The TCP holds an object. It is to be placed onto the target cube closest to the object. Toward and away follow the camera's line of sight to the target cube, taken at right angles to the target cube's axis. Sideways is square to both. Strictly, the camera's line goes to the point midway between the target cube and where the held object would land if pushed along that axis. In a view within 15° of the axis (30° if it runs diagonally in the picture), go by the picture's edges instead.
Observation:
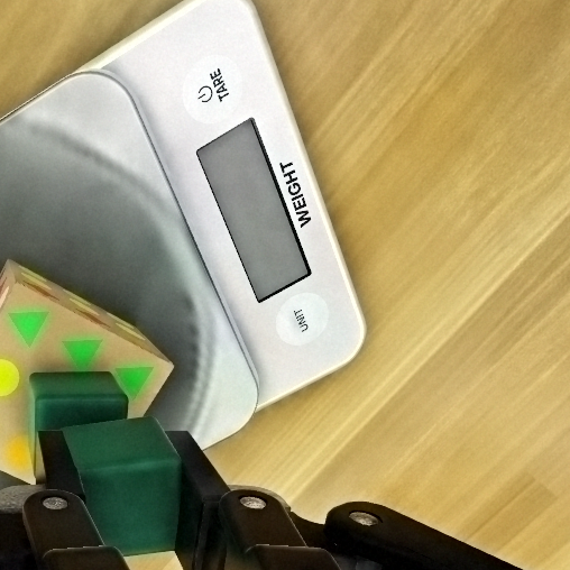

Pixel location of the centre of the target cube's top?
[81, 440]
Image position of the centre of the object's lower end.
[108, 463]
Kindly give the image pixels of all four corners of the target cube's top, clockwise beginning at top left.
[36, 397], [129, 396], [123, 481], [34, 482]
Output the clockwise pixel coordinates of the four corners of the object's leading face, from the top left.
[55, 426], [155, 412], [158, 499], [65, 511]
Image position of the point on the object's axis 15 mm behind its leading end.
[119, 491]
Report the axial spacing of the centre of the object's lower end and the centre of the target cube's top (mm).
11
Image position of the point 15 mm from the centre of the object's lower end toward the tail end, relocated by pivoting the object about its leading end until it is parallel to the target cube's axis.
[120, 488]
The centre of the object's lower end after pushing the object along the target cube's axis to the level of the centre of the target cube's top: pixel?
[102, 448]
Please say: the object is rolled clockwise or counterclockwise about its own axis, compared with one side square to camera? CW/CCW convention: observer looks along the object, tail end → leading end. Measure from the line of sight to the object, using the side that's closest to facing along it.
Clockwise
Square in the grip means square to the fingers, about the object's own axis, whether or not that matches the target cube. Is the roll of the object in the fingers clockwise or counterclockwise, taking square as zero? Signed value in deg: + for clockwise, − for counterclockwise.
-8
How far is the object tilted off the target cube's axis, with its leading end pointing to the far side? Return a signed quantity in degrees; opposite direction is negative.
-2
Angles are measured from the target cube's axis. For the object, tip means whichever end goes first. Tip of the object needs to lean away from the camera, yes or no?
Yes
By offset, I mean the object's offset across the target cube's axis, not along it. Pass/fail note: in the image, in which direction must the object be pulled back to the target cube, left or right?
Left
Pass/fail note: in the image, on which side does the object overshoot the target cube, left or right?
Right
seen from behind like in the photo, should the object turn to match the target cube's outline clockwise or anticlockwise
clockwise
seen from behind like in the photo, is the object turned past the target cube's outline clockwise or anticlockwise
anticlockwise
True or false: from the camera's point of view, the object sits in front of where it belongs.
False
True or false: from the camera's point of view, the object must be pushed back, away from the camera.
False
